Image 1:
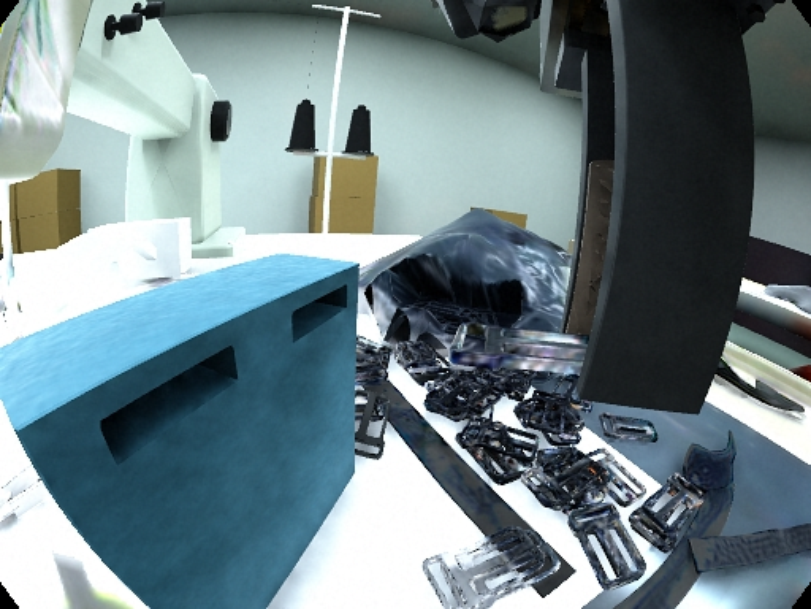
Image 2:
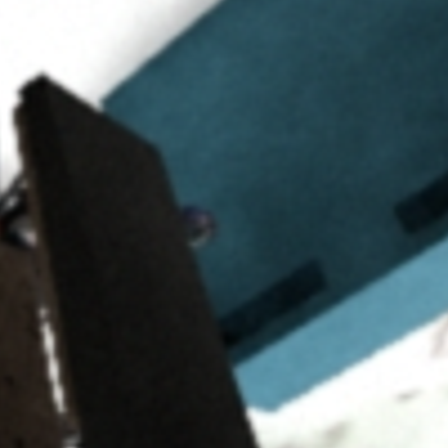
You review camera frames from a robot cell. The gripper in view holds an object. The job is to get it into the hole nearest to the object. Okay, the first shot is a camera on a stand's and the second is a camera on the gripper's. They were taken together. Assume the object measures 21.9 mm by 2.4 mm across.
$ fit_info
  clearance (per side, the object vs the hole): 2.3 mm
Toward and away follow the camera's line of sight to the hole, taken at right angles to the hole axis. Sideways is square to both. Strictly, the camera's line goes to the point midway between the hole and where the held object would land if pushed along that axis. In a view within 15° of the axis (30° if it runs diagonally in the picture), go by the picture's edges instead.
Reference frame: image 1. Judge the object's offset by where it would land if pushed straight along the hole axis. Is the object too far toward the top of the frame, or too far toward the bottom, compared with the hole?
Too far toward the bottom
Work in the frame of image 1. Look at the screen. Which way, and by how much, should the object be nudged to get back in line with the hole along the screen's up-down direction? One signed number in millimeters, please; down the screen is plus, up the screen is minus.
-1 mm
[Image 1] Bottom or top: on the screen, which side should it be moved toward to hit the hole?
top
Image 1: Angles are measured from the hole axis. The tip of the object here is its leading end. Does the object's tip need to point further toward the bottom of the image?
No
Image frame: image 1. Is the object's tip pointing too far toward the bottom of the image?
Yes
